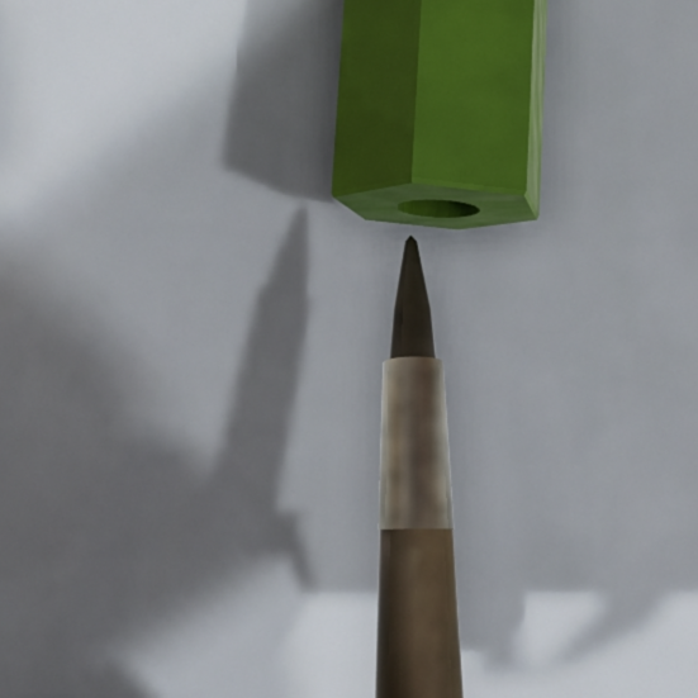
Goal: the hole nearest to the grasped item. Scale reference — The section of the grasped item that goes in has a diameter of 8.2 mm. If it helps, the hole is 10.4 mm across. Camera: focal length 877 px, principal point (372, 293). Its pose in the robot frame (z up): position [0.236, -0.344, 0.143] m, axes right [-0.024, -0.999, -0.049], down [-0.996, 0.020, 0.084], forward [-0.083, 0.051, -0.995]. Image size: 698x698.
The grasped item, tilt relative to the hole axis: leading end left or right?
Left

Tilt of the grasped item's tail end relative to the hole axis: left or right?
Right

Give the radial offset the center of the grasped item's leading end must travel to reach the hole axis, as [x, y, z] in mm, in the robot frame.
[0.5, -3.3, 3.5]

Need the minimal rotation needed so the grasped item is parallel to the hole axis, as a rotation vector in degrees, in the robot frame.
[-1, -9, -4]

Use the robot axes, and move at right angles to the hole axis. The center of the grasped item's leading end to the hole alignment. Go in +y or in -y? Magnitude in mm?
-y, 3 mm

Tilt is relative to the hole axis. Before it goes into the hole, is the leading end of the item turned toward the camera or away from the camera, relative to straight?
away

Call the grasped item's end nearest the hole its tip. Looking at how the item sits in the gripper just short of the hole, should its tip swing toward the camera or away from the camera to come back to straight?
Its tip should swing 9° toward the camera.

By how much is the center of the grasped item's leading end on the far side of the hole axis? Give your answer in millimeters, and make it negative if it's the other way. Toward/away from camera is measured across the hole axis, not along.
4

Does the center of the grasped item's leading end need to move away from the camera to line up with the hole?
No
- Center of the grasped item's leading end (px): (410, 234)
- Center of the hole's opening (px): (437, 209)
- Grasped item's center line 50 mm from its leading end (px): (418, 649)
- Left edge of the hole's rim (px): (395, 207)
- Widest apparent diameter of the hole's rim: 83 px
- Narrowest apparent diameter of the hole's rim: 18 px
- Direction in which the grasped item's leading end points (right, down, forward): [-0.01, -0.96, 0.27]
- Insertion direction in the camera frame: [0.06, -0.99, 0.11]
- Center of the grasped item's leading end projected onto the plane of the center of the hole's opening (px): (411, 213)
